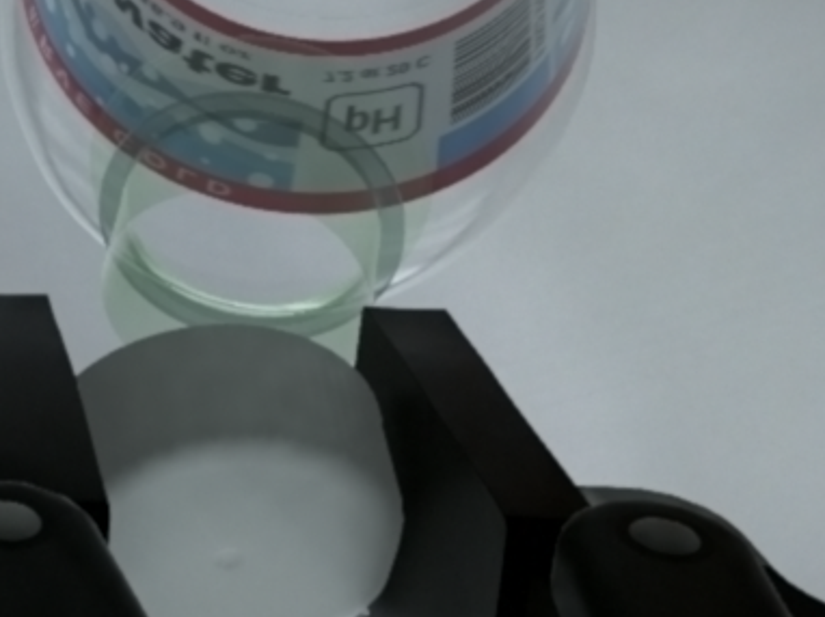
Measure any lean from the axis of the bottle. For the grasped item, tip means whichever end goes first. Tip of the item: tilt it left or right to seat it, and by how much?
Right by 16°
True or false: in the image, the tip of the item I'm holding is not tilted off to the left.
False
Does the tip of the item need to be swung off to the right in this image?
Yes.
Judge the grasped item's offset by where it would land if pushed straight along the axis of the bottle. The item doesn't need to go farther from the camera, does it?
Yes, it does.
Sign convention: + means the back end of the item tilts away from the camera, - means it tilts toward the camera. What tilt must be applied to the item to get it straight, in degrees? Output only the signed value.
-3
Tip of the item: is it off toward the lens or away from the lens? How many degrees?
Toward the lens, 3°
